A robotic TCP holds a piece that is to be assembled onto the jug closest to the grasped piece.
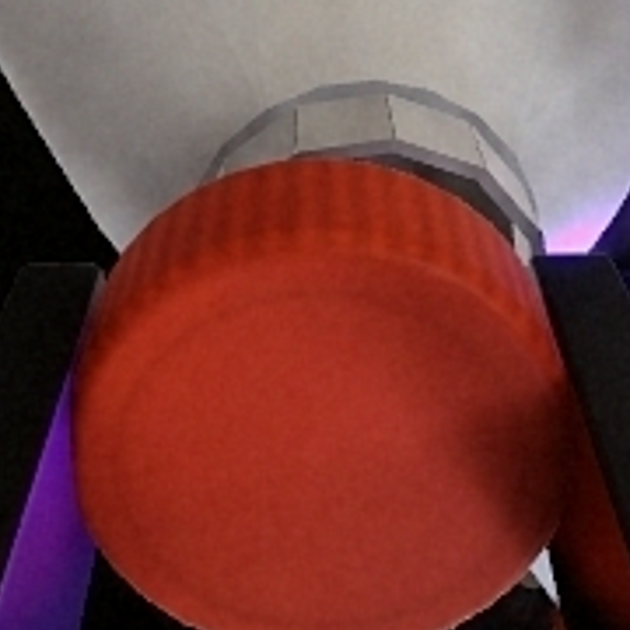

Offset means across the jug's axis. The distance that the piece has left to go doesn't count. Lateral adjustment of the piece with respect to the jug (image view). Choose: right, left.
Right
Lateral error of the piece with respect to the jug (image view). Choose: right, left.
Left
